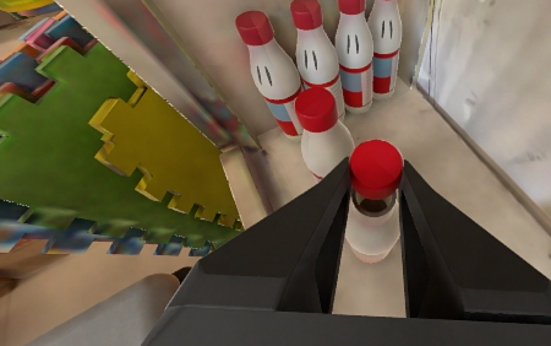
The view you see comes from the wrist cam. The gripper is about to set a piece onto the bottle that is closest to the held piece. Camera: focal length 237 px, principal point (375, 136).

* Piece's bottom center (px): (375, 174)
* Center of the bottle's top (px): (374, 194)
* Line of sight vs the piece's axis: 22 degrees
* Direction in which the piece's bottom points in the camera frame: [-0.03, 0.51, 0.86]
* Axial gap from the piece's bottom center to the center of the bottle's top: 1.6 mm
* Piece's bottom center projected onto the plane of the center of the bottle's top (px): (375, 175)
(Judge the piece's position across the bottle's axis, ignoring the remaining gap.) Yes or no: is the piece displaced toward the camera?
No
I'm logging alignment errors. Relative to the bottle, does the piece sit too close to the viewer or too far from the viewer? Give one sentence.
It sits too far from the viewer.
